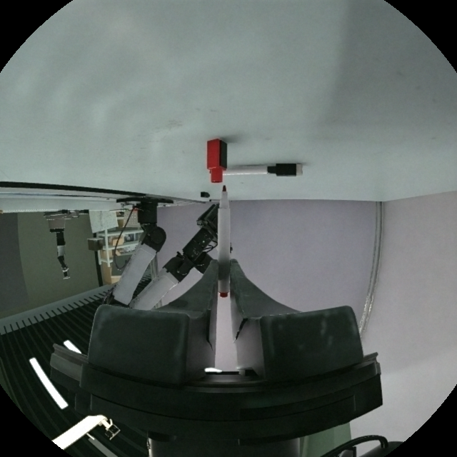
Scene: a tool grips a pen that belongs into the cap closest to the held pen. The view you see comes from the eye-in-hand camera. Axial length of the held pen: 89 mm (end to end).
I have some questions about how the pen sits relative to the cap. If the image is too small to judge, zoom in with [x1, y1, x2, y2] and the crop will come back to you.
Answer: [160, 140, 260, 240]
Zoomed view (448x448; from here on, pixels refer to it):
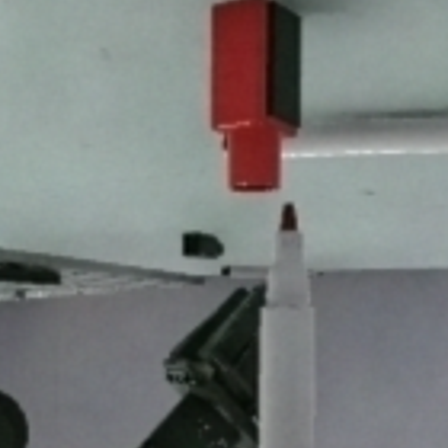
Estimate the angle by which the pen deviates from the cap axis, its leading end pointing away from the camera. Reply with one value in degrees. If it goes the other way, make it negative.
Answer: 0
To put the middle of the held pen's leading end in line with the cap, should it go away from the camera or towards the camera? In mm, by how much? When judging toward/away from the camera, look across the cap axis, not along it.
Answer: Unclear from this view: somewhere between 2.0 mm towards and 11.0 mm away. A closer look or another angle would help.
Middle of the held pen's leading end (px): (289, 202)
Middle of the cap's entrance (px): (254, 188)
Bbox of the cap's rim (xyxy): [232, 184, 275, 192]
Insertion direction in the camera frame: [-0.01, -1.00, -0.06]
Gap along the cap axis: 2.5 mm
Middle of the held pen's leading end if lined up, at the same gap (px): (254, 202)
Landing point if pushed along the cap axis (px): (288, 188)
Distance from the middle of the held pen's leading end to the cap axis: 5.9 mm
